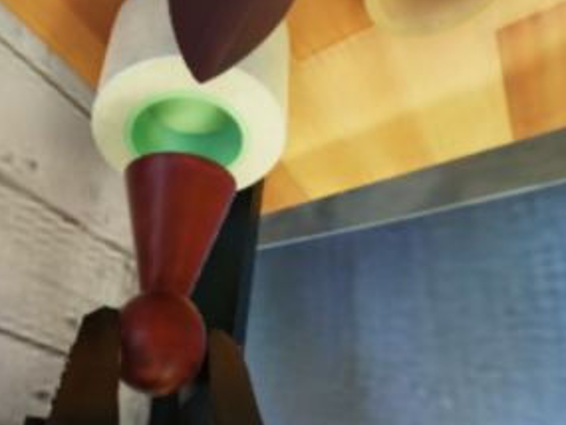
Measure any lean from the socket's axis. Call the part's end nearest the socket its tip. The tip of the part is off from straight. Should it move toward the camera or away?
away
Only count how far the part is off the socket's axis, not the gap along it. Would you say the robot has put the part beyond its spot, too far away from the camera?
No
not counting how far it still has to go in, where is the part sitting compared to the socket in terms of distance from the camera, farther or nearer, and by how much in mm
nearer, 4.3 mm
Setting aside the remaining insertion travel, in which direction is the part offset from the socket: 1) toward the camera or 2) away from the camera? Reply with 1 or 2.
1
